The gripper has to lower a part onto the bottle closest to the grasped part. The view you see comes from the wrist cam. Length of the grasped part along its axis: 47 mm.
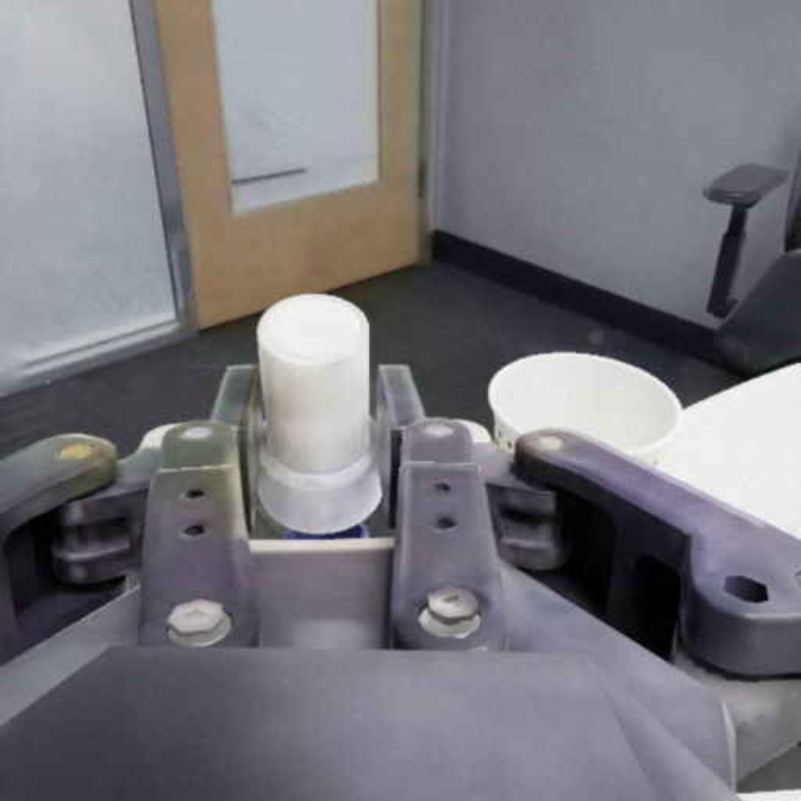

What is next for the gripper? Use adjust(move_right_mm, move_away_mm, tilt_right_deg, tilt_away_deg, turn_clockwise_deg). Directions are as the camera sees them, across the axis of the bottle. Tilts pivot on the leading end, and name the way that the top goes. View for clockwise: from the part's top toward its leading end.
adjust(0.3, 13.9, 0, 14, 0)
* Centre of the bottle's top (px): (324, 535)
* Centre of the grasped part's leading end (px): (321, 484)
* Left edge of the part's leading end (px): (257, 488)
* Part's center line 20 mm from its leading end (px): (318, 424)
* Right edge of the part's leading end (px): (383, 480)
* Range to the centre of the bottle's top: 21.3 cm
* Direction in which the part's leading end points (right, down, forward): [-0.04, 0.72, 0.69]
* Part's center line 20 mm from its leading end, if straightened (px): (317, 410)
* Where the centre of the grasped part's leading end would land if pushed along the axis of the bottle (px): (325, 571)
